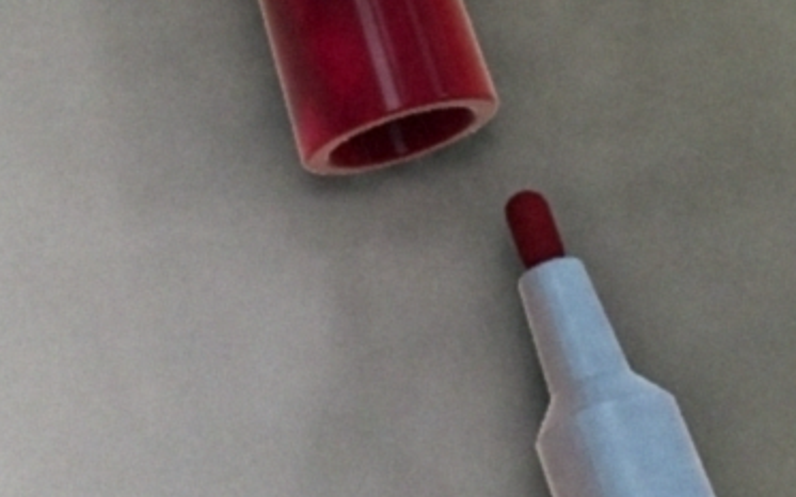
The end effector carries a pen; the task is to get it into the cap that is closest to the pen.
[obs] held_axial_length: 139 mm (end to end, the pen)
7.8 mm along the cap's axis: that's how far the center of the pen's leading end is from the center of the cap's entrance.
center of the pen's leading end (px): (520, 193)
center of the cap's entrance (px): (401, 138)
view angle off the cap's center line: 76 degrees
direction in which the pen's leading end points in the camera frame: [-0.28, -0.90, 0.34]
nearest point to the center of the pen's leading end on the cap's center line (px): (429, 226)
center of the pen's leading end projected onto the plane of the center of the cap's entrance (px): (491, 104)
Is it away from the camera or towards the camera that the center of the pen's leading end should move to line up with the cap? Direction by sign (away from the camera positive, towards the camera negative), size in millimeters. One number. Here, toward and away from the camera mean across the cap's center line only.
1.4
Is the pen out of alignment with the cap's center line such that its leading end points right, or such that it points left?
left
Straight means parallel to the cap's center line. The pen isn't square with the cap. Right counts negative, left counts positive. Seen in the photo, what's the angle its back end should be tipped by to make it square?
2°
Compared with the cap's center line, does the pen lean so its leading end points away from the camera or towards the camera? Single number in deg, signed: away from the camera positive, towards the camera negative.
11
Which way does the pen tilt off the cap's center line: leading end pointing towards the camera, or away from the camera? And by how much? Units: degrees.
11 degrees away
